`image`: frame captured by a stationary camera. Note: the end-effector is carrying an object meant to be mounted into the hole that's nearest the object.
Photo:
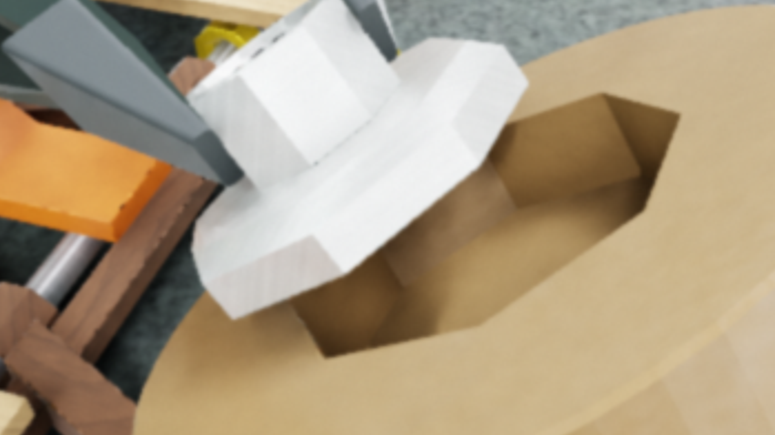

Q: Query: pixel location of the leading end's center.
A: (368, 188)

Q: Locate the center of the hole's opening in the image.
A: (477, 212)

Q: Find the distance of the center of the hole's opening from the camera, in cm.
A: 13.2 cm

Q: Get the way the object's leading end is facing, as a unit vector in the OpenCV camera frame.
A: [0.57, 0.76, 0.31]

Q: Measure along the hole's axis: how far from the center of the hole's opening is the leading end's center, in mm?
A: 7 mm

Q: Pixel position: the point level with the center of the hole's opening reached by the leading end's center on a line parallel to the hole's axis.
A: (394, 230)

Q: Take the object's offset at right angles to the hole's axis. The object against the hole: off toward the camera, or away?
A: away

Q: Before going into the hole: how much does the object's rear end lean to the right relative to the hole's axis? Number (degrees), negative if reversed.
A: -6

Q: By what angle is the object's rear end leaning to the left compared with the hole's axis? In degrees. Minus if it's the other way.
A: 6

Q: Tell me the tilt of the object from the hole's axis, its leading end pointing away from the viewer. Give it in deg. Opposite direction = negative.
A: -3

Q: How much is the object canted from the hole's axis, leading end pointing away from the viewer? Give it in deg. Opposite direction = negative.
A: -3
